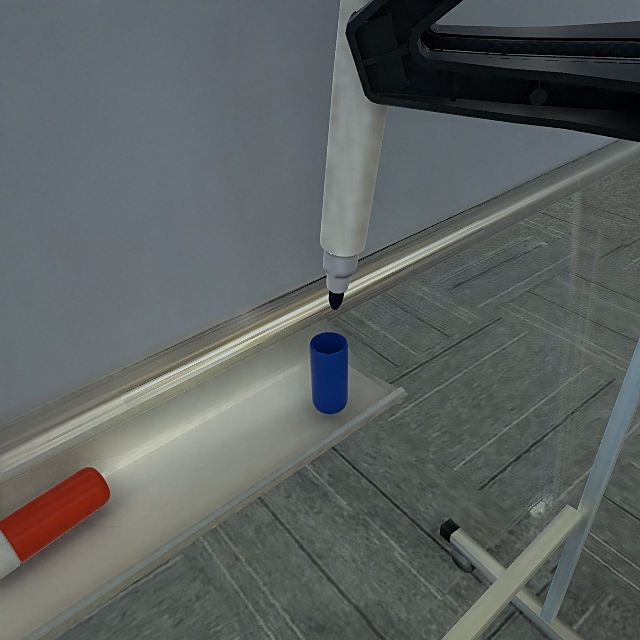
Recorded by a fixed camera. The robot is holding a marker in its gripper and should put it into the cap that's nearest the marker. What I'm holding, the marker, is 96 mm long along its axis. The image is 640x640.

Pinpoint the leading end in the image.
[334, 309]
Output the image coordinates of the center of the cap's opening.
[328, 343]
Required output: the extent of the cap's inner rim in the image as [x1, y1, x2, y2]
[312, 333, 344, 353]
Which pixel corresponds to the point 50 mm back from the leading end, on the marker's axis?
[357, 120]
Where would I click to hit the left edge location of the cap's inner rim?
[312, 343]
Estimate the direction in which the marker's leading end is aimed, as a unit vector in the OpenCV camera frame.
[-0.08, 0.75, 0.66]
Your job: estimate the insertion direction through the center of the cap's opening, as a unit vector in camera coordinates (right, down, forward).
[0.01, 0.82, 0.58]
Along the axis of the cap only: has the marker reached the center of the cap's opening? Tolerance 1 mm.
No
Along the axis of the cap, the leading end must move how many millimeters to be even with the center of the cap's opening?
11.9 mm
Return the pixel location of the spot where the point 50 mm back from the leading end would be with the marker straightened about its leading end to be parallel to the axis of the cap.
[335, 111]
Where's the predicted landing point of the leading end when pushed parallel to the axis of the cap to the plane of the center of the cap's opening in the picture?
[334, 345]
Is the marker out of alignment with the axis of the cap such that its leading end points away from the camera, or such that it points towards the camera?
Away
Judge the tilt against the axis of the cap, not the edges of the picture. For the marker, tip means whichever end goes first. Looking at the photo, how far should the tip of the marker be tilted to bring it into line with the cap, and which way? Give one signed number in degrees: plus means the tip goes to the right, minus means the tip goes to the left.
5°
